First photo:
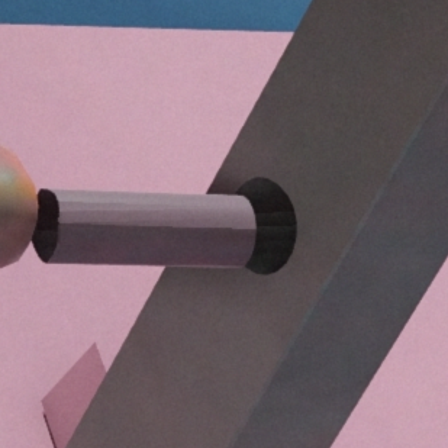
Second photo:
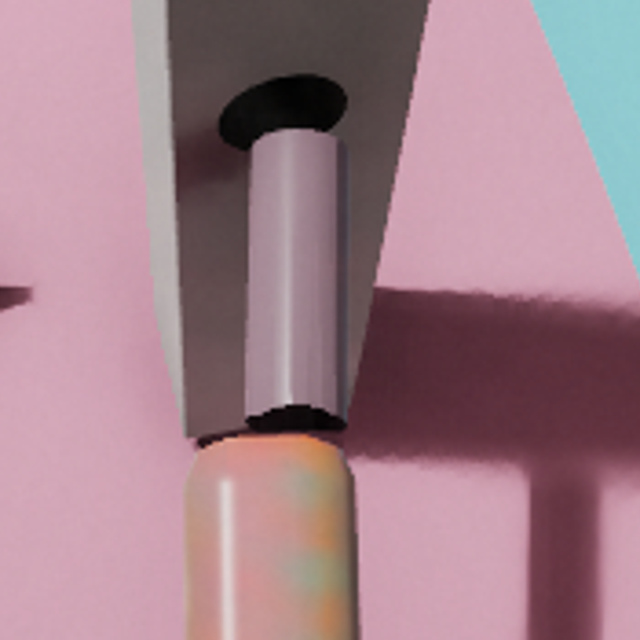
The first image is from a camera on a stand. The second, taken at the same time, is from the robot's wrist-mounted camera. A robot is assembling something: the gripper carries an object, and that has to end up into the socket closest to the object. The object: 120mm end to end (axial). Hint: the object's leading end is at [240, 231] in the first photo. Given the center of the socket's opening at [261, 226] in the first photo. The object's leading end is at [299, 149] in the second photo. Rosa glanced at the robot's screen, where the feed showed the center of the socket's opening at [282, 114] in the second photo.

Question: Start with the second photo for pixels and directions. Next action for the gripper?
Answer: Swing the object's rear end 13 degrees right and 5 degrees toward the camera, pivoting on its leading end. Then guide it straight in.
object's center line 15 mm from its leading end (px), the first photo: [130, 231]
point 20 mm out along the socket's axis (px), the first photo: [140, 231]
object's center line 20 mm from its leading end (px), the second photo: [305, 356]
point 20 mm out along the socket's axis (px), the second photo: [338, 299]
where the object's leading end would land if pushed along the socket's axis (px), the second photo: [288, 115]
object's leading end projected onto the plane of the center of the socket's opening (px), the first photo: [263, 230]
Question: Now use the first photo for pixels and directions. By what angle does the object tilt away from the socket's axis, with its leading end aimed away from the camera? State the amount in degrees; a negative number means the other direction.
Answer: -14
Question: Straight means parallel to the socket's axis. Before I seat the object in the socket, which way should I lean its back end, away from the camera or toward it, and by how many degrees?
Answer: Toward the camera, by 14 degrees.
